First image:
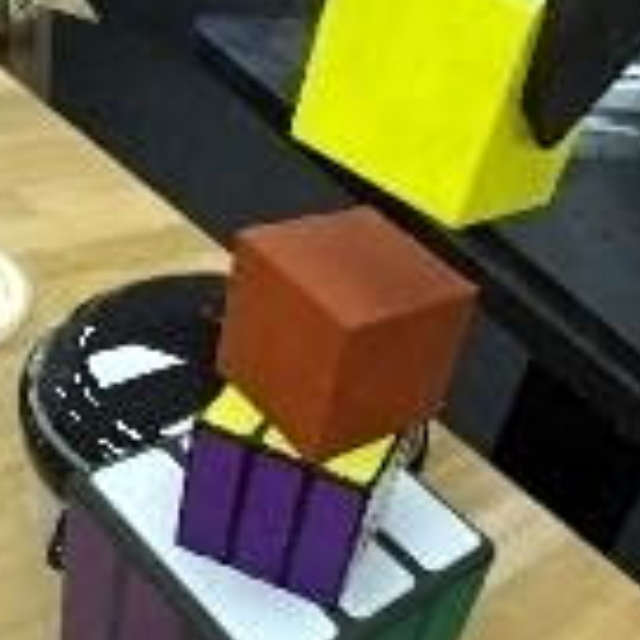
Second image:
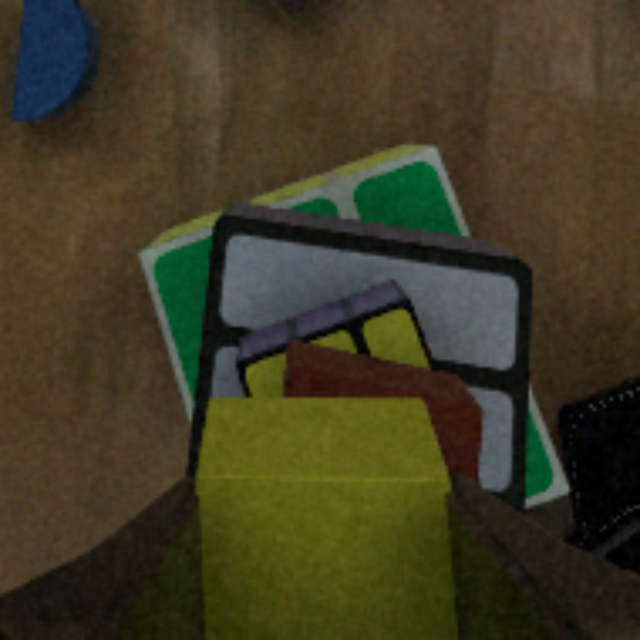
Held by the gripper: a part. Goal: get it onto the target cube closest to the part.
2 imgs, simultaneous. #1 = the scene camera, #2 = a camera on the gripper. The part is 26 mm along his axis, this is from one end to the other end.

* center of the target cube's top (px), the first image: (361, 259)
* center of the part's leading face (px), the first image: (424, 172)
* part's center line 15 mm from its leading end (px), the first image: (463, 60)
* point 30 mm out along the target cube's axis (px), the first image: (412, 58)
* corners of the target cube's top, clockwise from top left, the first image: (234, 228), (370, 204), (482, 288), (349, 327)
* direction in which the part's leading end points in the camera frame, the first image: [-0.34, 0.81, 0.47]
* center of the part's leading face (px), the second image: (321, 516)
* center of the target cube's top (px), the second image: (374, 496)
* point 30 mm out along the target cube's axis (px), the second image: (393, 569)
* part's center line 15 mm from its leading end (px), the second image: (325, 574)
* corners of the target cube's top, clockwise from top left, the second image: (288, 364), (485, 407), (466, 638), (260, 588)
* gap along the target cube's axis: 17.9 mm
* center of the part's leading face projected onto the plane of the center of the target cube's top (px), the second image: (317, 478)
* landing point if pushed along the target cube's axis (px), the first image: (392, 287)
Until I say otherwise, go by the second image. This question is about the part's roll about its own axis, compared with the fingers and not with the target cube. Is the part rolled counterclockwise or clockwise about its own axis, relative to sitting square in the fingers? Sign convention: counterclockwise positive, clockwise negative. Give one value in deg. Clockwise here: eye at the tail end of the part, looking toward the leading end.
-1
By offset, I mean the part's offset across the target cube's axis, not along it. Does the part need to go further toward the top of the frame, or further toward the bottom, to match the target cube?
Further toward the bottom
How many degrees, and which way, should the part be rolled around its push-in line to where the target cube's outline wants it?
11° clockwise.
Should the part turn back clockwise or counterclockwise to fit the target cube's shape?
clockwise
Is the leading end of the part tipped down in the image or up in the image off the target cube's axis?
up
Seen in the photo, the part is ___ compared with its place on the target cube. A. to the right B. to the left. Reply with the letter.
B
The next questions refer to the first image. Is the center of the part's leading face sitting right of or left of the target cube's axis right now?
right
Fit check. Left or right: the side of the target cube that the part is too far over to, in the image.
Right
